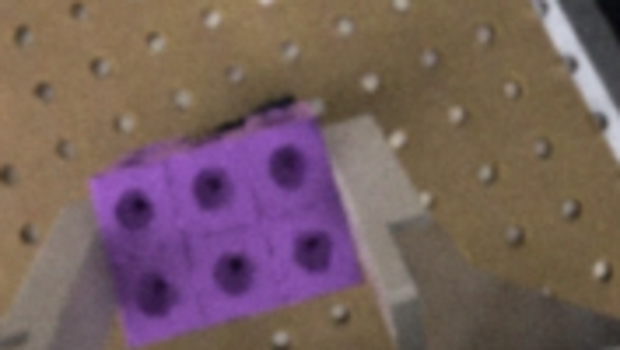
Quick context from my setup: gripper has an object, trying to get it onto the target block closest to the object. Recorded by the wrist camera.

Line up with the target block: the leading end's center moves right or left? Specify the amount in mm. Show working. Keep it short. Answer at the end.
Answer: Leading end at (233, 190), target block at (243, 183)
Gap along the axis ≈ 12.9 mm
Pushed straight on, it lands at (235, 182)
Its miss has a component of 8.3 px left
Scale that way ≈ 2.98 px/mm
Offset = 8.3 / 2.98 = 2.8 mm
So: Right, 2.8 mm
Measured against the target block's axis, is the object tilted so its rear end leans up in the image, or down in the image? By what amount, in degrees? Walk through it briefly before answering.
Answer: Leading end at (233, 190)
30 mm back along its center line: (226, 218)
If it were straight, that would be at (228, 213)
The difference has a component of 5.3 px down in the image
At about 4.01 px/mm, that's 5.3 / 4.01 = 1.3 mm
Its rear end leans asin(1.3 / 30) = 2° that way, so its leading end points up in the image
So: Down, 2°
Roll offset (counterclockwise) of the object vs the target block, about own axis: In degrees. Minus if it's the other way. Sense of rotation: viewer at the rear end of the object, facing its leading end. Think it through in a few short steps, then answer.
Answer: Across its leading end, its midline runs from (143, 215) to (324, 164)
Matched to the target block, that would run from (148, 231) to (318, 149)
So it's rolled about 10° clockwise
So: -10
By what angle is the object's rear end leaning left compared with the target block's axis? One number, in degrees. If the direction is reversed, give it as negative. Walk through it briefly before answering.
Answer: Leading end at (233, 190)
30 mm back along its center line: (226, 218)
If it were straight, that would be at (228, 213)
The difference has a component of 1.9 px left
At about 3.83 px/mm, that's 1.9 / 3.83 = 0.5 mm
Its rear end leans asin(0.5 / 30) = 1° that way, so its leading end points right
So: 1
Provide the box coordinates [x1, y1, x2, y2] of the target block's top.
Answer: [143, 92, 345, 278]
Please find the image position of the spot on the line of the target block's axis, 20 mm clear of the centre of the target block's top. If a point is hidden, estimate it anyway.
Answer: (241, 196)
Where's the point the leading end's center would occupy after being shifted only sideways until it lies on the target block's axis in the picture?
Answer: (242, 191)
